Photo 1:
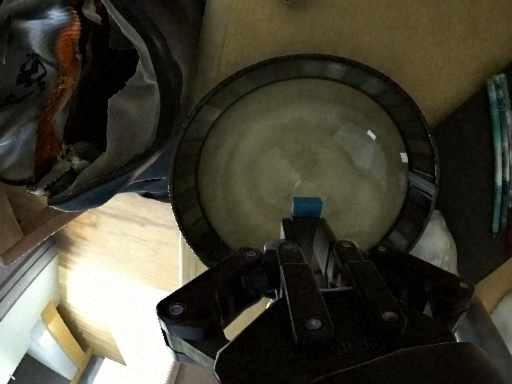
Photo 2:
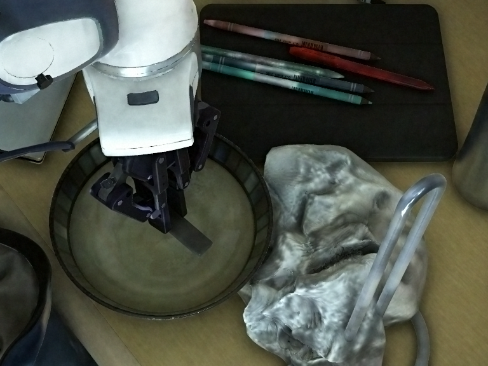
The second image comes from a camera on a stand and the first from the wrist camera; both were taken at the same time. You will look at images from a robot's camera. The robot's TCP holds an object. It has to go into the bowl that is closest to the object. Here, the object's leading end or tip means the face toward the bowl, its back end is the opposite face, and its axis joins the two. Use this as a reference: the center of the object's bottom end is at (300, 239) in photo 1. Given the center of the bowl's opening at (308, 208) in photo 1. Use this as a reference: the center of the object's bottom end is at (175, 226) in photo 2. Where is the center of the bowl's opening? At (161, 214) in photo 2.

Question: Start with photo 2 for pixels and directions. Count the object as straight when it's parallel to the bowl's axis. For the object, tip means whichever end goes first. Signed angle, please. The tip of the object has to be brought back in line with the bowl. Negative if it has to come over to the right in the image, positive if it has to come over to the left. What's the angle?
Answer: -5.4°

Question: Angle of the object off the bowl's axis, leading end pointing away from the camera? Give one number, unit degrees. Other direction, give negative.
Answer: -0.4

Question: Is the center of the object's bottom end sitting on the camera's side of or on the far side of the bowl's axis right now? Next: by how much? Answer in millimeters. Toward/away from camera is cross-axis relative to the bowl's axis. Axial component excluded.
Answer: 17.0 mm to the camera's side

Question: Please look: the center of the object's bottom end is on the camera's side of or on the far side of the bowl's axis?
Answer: Camera's side

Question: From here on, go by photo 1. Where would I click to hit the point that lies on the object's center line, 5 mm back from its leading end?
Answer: (301, 244)

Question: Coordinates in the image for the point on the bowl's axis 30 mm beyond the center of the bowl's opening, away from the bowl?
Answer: (312, 235)

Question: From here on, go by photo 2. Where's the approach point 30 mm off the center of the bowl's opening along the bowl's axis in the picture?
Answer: (160, 198)

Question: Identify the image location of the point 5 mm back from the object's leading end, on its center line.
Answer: (176, 223)

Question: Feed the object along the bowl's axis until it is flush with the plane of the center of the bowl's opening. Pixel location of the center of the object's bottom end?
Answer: (175, 230)

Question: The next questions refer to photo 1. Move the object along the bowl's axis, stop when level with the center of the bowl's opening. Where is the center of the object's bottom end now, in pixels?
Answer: (300, 232)
